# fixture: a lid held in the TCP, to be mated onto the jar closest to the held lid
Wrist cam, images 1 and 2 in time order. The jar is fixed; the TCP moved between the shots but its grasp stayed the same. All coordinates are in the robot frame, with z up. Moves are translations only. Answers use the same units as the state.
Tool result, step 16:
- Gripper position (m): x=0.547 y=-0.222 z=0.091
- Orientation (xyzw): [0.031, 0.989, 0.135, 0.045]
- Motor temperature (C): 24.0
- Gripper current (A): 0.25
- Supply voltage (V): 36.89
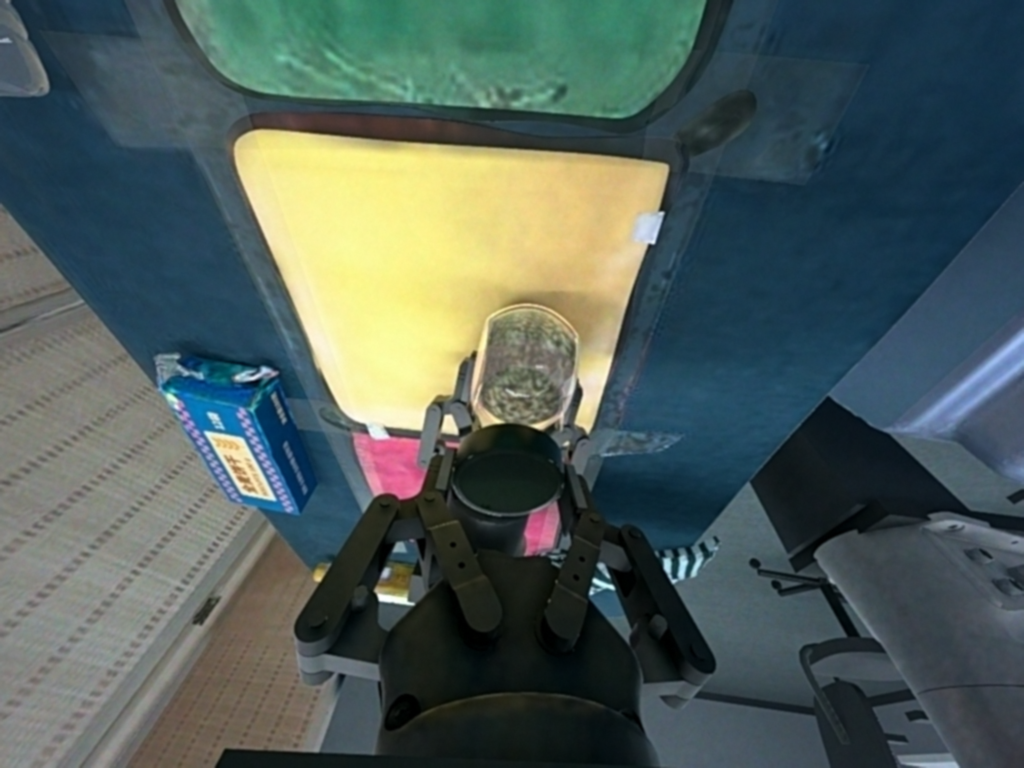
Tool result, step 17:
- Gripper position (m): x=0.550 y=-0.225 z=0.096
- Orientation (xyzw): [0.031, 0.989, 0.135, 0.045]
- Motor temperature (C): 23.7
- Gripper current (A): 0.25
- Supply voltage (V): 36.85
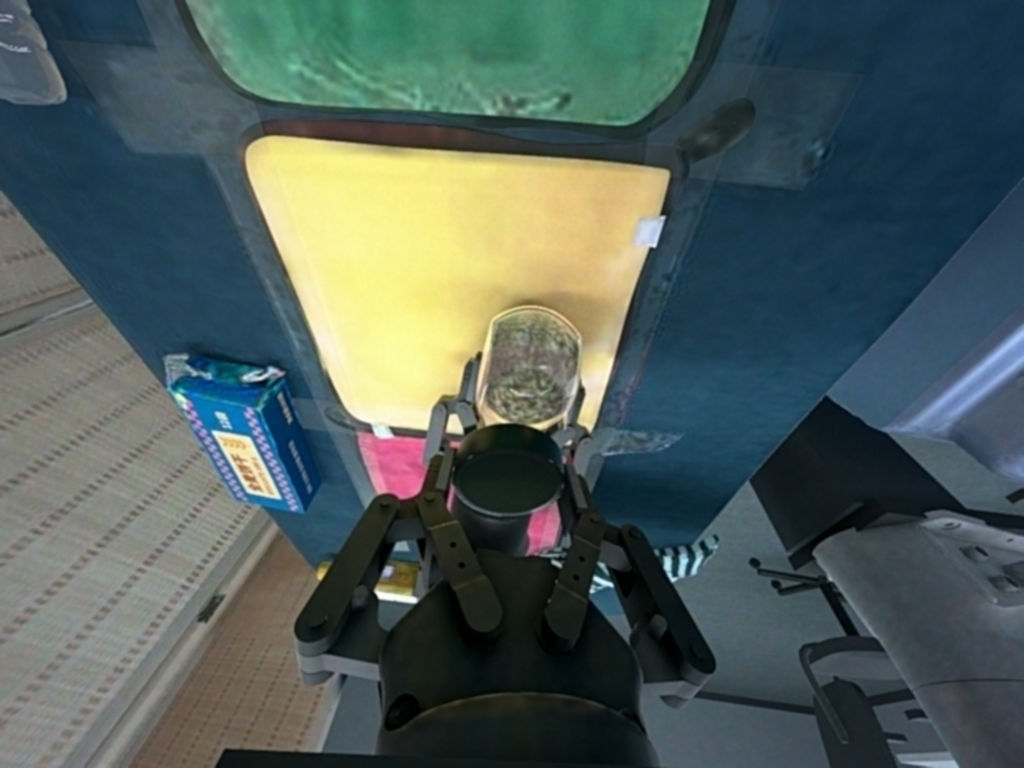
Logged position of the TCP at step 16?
x=0.547 y=-0.222 z=0.091
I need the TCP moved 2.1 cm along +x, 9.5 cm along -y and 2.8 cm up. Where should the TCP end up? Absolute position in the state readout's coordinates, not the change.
x=0.571 y=-0.320 z=0.124
